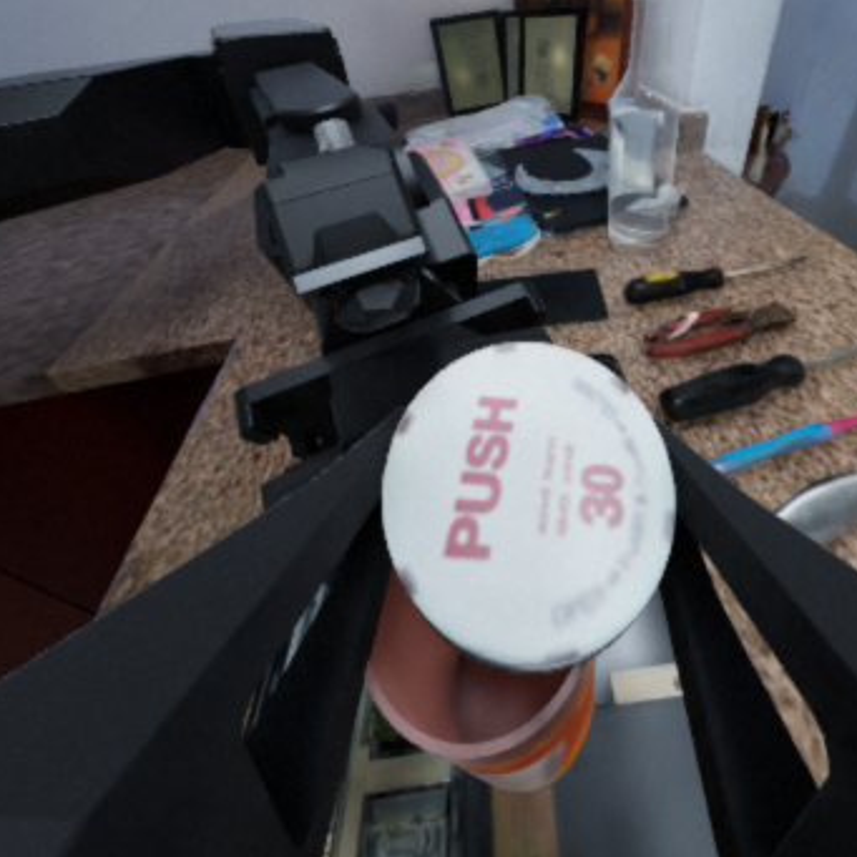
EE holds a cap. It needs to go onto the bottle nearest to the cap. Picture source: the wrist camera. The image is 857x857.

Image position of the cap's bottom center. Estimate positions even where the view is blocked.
(526, 485)
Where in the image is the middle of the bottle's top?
(476, 574)
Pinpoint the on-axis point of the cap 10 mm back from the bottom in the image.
(526, 472)
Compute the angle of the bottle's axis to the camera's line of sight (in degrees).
20°
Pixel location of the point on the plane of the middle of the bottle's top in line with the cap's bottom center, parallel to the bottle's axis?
(529, 504)
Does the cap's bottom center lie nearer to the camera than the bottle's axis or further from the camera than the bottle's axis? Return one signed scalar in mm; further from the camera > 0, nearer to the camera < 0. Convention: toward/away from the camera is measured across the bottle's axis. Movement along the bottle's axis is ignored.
+9.0
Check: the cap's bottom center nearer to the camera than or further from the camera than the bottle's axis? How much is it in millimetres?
further, 9.0 mm
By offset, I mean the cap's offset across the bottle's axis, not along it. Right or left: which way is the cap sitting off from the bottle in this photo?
right
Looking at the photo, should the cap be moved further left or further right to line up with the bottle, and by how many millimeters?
Further left, 15.2 mm
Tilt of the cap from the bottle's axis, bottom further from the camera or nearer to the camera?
further
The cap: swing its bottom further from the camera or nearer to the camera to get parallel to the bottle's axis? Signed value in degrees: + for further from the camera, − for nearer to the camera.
-13
